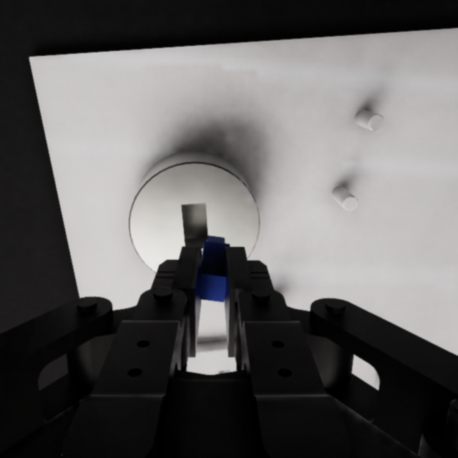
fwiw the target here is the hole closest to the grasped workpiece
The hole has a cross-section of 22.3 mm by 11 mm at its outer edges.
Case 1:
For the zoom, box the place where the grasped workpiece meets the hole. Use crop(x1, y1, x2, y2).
crop(100, 180, 260, 340)
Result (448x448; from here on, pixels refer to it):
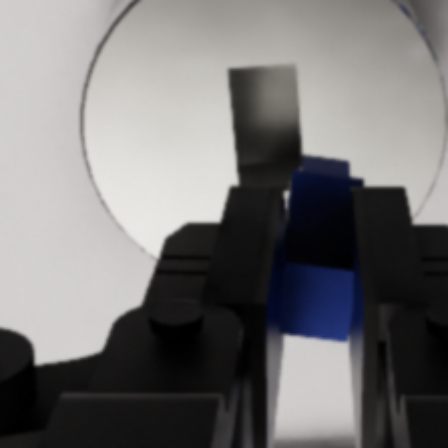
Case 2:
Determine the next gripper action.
Tilt the grasped workpiece's back end 3.3 degrees right and 2.1 degrees away from the camera, pivoting on its leading end. Turn it 12.2 degrees counterclockwise, as seen from its back end. Shift the grasped workpiece 6 mm left. Then slide it straight in.
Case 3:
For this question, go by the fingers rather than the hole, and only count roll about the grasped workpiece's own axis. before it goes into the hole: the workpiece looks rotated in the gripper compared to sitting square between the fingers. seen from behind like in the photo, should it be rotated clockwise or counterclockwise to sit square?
counterclockwise
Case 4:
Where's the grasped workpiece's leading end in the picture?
(316, 217)
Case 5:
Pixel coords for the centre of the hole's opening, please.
(267, 130)
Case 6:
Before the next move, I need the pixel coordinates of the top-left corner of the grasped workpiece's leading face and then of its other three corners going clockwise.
(302, 154), (349, 160), (329, 278), (284, 272)
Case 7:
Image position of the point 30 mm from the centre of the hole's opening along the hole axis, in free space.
(272, 205)
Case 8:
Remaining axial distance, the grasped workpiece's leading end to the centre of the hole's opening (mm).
35 mm
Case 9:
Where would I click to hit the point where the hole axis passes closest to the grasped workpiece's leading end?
(273, 219)
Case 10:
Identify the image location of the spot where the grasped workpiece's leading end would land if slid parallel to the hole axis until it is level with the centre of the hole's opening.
(303, 129)
